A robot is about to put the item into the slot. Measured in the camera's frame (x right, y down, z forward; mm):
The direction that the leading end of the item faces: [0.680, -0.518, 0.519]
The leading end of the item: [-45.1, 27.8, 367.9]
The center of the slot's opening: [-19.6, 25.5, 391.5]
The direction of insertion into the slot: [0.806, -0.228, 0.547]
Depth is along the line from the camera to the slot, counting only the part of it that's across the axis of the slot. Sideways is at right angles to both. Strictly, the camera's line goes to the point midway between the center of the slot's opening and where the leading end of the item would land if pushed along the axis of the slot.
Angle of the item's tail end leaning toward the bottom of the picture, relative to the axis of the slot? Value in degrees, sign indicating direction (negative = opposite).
18
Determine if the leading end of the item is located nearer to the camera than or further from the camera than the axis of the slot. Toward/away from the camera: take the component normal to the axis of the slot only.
Nearer
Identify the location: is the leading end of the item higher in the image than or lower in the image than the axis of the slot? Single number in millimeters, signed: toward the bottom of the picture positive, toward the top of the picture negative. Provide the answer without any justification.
-4.4
